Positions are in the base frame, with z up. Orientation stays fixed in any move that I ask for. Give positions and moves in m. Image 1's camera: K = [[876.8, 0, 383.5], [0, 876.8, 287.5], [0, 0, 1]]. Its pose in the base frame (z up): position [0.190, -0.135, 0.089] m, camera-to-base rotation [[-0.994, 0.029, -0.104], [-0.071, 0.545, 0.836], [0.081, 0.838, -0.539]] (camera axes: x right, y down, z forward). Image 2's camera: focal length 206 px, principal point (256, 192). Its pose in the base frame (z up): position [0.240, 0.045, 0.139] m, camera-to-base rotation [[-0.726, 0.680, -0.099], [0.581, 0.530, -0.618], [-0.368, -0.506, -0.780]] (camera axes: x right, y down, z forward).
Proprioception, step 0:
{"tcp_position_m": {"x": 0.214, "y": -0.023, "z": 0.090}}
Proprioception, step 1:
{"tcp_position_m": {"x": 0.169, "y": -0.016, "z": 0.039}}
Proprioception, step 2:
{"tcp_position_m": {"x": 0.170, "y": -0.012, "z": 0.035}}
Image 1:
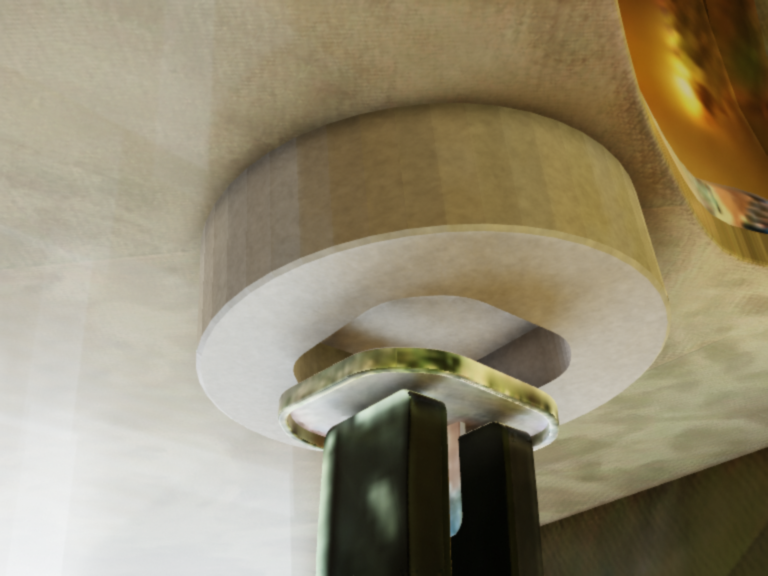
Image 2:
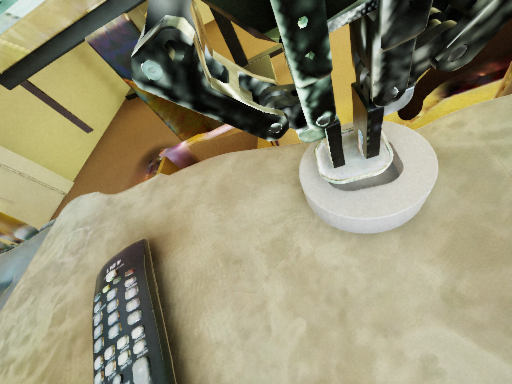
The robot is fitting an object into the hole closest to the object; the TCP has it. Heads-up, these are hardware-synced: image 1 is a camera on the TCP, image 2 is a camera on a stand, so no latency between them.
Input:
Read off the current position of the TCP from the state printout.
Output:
{"x": 0.170, "y": -0.012, "z": 0.035}
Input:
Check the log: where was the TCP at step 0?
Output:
{"x": 0.214, "y": -0.023, "z": 0.090}
